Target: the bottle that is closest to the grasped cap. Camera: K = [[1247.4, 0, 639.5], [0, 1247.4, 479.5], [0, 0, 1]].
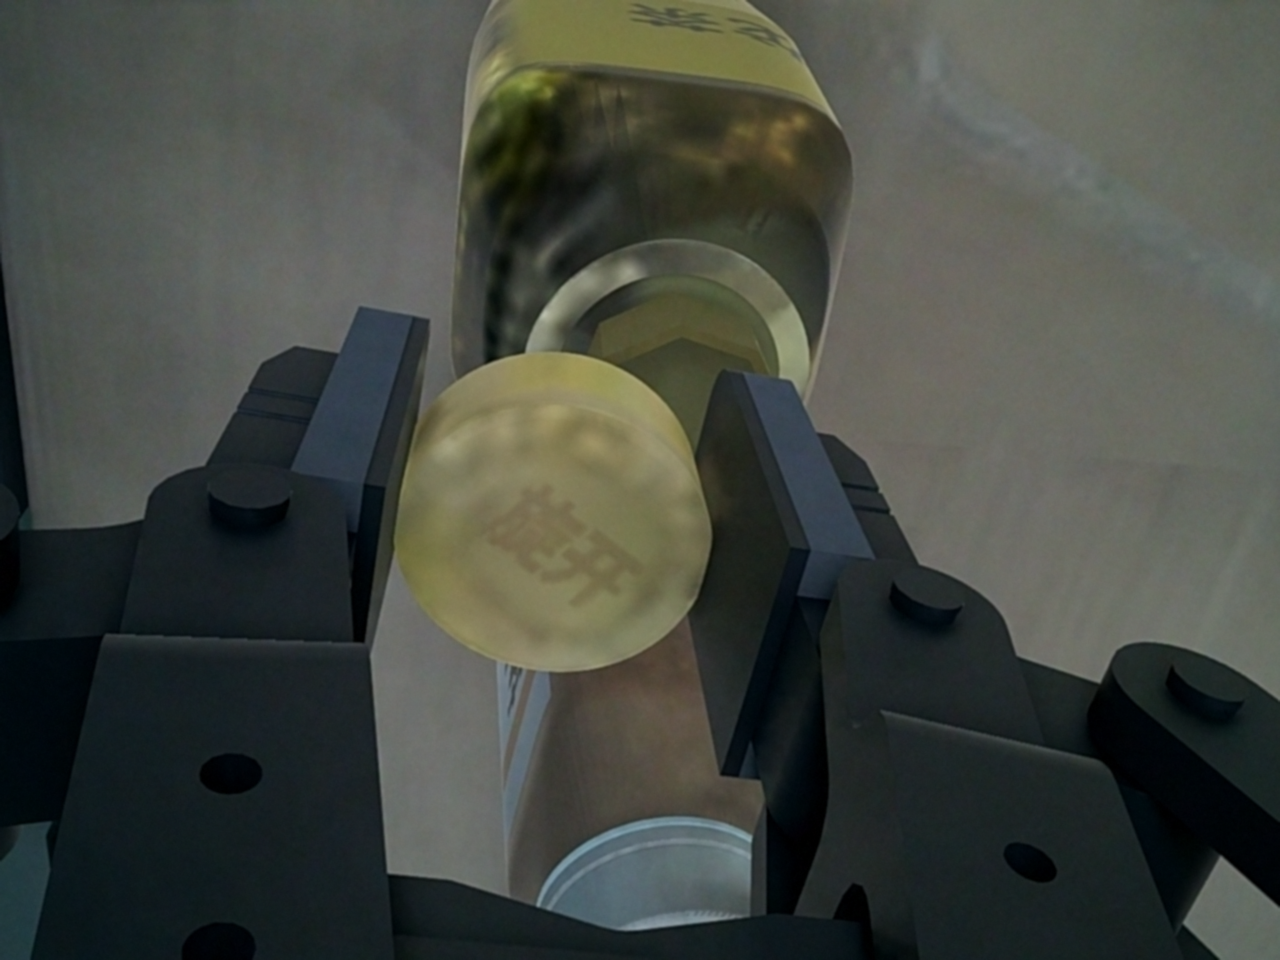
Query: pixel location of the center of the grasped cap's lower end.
(549, 481)

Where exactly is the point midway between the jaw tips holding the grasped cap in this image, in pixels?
(561, 460)

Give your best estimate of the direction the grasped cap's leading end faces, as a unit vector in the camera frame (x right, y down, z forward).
[-0.05, -0.46, 0.88]

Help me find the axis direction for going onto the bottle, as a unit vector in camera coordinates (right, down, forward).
[-0.07, -0.49, 0.87]

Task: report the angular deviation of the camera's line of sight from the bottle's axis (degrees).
28

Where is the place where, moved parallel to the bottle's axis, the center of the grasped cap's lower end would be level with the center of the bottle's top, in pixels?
(548, 408)

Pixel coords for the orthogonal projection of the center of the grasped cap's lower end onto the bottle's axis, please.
(697, 499)

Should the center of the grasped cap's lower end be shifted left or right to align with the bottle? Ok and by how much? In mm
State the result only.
15.0 mm right

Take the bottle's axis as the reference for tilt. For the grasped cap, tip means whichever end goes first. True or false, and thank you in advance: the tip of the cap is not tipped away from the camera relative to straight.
False

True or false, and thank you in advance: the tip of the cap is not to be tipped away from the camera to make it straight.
True

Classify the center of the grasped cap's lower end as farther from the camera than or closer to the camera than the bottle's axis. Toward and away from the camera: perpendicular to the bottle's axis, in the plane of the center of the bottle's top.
Closer

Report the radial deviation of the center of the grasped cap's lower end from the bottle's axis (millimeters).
15.6
